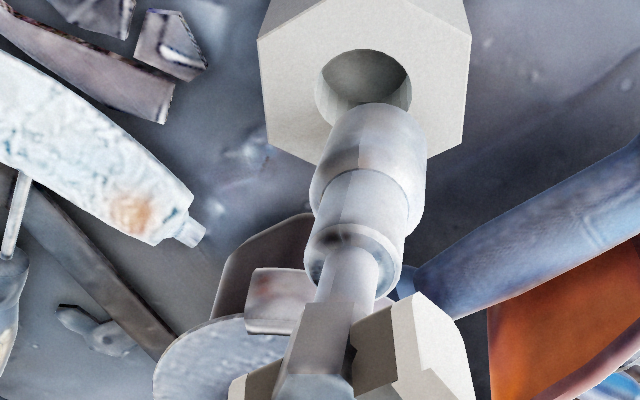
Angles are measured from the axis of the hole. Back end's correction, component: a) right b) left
a
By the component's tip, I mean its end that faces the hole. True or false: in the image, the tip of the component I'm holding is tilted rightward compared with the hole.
True
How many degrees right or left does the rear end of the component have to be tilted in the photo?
5.2° right.
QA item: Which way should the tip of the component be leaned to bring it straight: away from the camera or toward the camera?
The tip should be leaned 7.5° toward the camera.
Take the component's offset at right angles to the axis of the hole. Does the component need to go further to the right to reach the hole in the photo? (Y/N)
N
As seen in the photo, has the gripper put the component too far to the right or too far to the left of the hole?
It has put it too far to the right.
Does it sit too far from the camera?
Yes.
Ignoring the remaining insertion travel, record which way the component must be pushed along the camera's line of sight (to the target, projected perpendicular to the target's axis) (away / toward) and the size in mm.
Toward, 10.1 mm
